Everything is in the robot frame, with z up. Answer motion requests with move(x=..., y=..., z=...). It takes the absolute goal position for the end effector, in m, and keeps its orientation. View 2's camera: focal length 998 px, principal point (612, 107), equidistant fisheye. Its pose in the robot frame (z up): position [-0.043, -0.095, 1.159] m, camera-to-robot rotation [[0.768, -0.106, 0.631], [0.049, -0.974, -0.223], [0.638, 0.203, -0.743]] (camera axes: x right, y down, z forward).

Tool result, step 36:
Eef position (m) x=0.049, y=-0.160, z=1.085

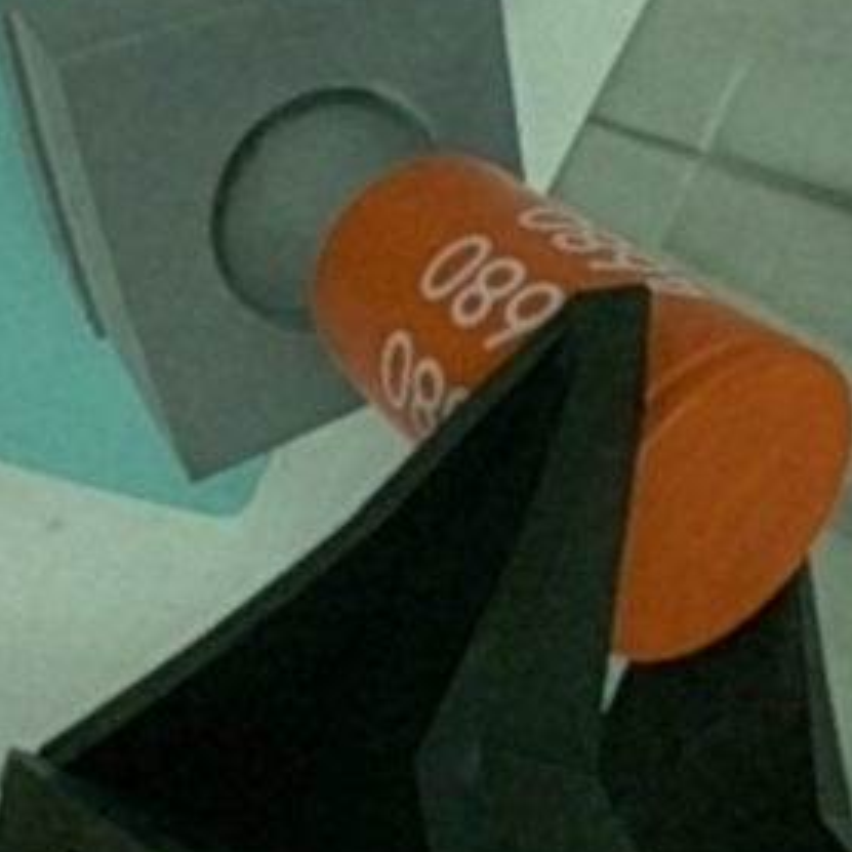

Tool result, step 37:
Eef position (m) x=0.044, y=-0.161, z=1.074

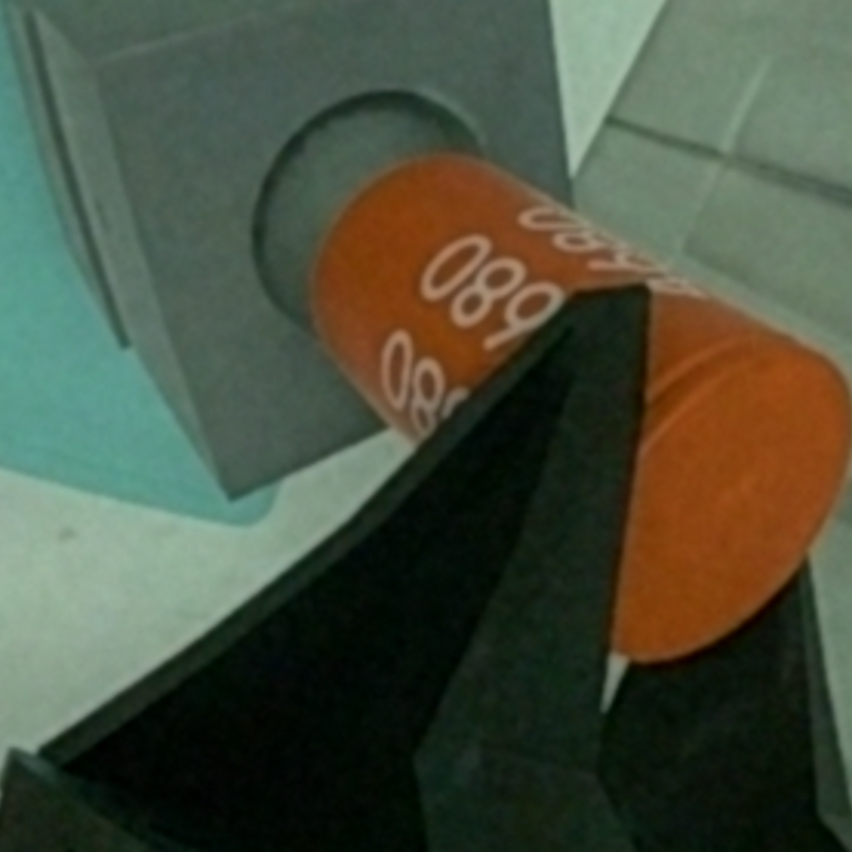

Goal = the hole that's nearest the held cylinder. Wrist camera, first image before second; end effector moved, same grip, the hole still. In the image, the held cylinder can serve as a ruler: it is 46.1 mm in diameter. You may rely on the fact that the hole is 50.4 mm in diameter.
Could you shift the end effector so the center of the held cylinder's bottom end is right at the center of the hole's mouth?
move(x=0.042, y=-0.155, z=1.059)
